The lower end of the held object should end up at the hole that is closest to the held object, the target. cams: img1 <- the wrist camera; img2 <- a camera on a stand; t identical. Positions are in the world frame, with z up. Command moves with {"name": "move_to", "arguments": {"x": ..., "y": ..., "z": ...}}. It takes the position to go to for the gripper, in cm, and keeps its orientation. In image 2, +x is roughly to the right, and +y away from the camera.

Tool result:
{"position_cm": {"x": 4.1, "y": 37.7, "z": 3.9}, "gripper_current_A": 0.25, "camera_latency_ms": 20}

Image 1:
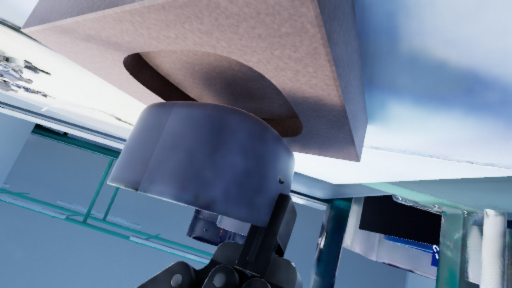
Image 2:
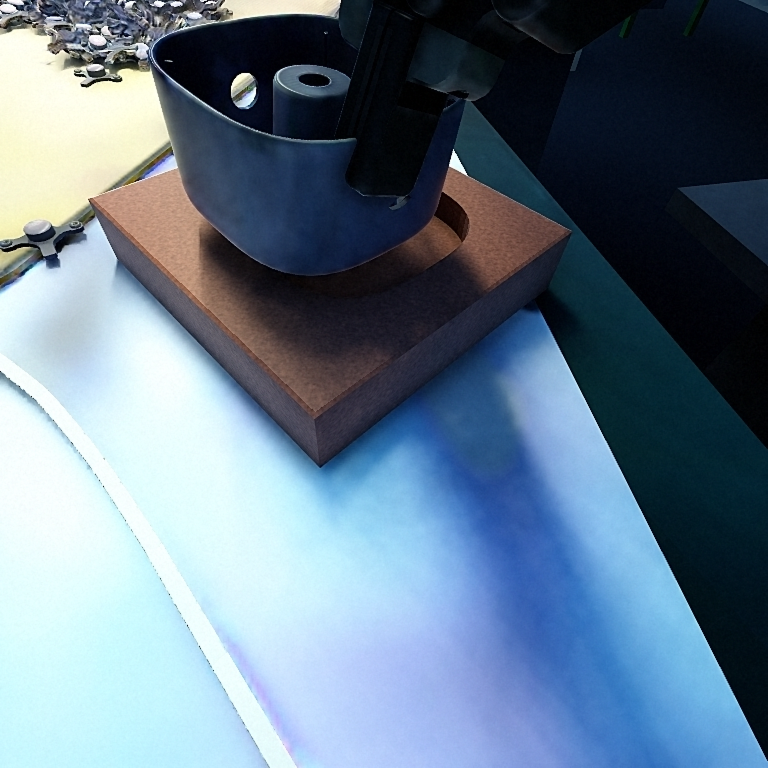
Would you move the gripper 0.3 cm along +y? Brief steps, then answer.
Now at {"x": 4.1, "y": 37.7, "z": 3.9}
Move by {"x": 0.0, "y": 0.3, "z": 0.0}
x: 4.1 + 0.0 = 4.1
y: 37.7 + 0.3 = 38.0
z: 3.9 + 0.0 = 3.9
So: {"name": "move_to", "arguments": {"x": 4.1, "y": 38.0, "z": 3.9}}
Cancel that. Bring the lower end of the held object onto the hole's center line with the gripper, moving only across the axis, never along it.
{"name": "move_to", "arguments": {"x": 5.3, "y": 38.7, "z": 3.9}}
